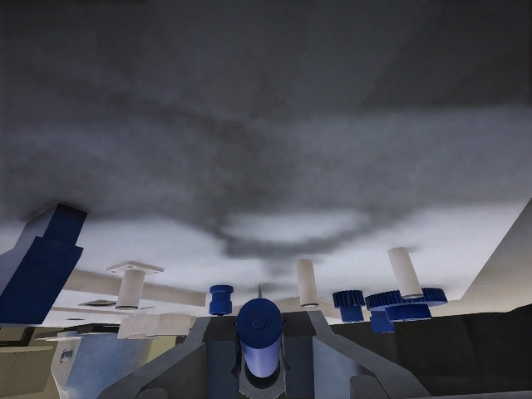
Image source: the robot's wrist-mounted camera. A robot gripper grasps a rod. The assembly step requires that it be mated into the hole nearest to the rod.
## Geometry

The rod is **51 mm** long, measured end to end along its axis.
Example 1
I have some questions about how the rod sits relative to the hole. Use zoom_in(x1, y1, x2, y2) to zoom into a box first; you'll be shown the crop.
zoom_in(210, 279, 330, 399)
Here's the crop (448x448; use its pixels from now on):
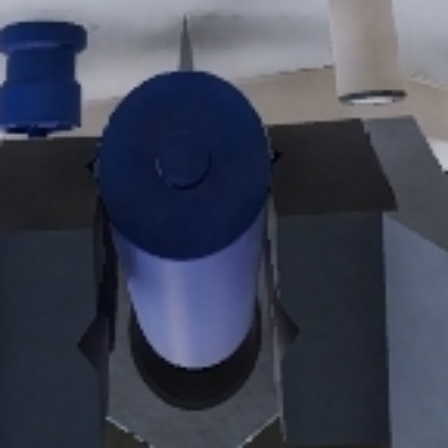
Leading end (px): (195, 293)
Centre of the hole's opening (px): (195, 324)
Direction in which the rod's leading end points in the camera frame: [0.01, 0.70, 0.71]
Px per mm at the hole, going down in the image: 9.1
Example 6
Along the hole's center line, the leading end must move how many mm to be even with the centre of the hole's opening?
Unclear from nearly end-on: about 2 to 18 mm. A look from the side would settle it.
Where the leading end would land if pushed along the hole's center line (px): (196, 288)
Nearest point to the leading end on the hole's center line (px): (195, 333)
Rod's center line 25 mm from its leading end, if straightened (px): (195, 305)
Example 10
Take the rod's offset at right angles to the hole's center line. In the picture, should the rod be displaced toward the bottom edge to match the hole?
Yes
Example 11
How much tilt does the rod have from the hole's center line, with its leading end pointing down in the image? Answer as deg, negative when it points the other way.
13
